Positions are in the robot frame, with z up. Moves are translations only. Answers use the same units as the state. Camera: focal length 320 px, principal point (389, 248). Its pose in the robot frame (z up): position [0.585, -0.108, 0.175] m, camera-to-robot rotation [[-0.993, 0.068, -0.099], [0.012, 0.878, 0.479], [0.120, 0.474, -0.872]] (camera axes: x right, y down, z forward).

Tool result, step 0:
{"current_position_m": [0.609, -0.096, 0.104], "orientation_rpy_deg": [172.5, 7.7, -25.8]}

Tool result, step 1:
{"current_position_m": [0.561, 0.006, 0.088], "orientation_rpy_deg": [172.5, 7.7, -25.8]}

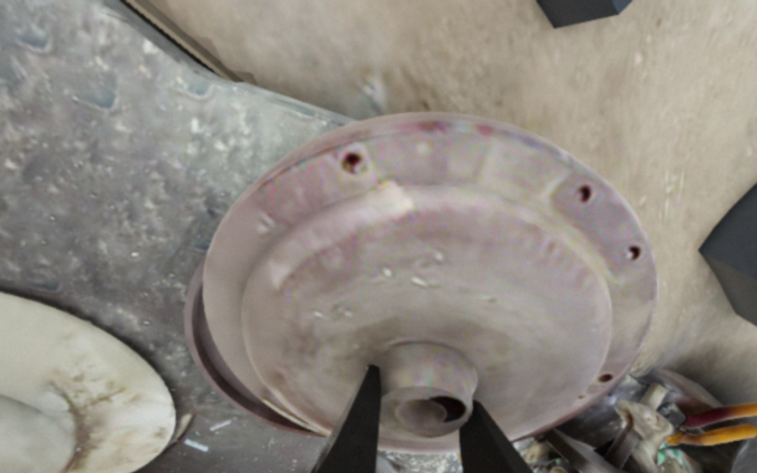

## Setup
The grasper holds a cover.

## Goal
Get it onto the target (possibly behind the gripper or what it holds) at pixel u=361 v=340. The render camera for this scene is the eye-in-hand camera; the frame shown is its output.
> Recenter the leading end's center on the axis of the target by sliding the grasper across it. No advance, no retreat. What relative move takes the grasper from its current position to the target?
[0.030, 0.034, 0.000]
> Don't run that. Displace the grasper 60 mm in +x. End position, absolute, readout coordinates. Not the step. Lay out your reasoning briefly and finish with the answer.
Now at [0.561, 0.006, 0.088]
Move by [0.060, 0.000, 0.000]
x: 0.561 + 0.060 = 0.621
y: 0.006 + 0.000 = 0.006
z: 0.088 + 0.000 = 0.088
Answer: [0.621, 0.006, 0.088]
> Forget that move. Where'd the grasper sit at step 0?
[0.609, -0.096, 0.104]
